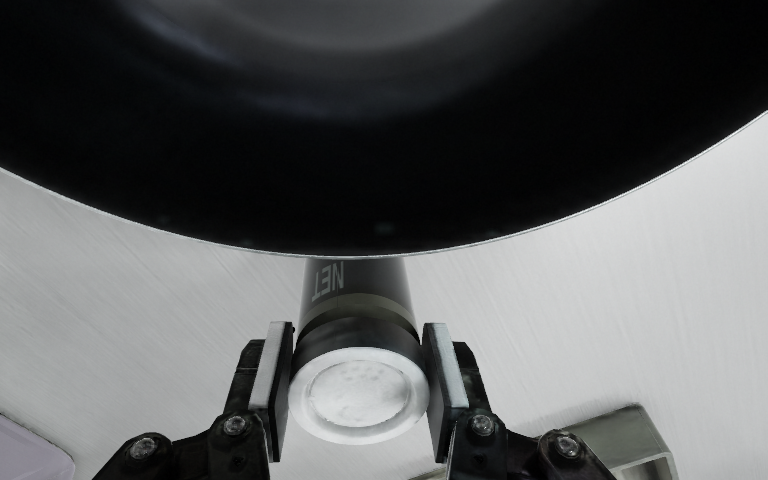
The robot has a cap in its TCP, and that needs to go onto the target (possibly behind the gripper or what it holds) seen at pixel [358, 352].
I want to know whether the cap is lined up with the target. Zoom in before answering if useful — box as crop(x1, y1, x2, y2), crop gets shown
crop(230, 190, 440, 400)
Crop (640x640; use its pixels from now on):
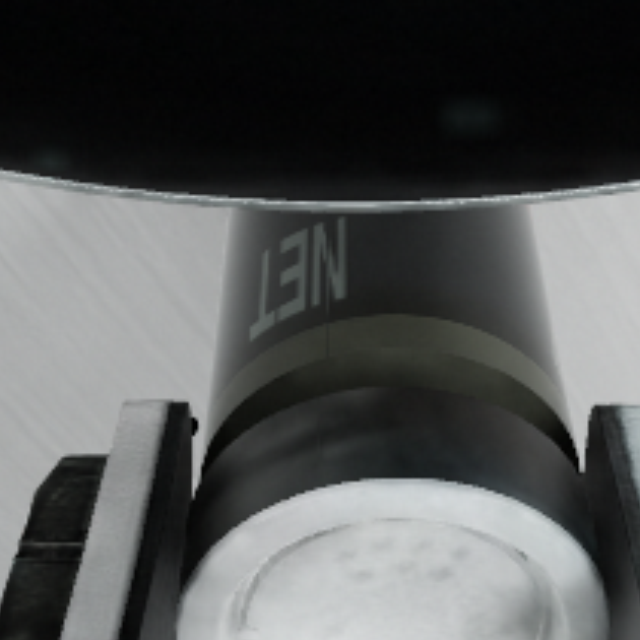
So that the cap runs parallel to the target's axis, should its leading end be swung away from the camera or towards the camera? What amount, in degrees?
1° towards
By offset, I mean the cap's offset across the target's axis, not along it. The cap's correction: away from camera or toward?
Away from the camera.
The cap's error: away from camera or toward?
Toward the camera.
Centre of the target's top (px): (391, 493)
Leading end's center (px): (390, 539)
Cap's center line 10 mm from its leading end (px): (392, 619)
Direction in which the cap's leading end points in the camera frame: [-0.06, -0.54, 0.84]
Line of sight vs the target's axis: 46°
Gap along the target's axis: 0.009 m
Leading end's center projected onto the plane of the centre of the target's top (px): (389, 475)
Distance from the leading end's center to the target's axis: 0.003 m
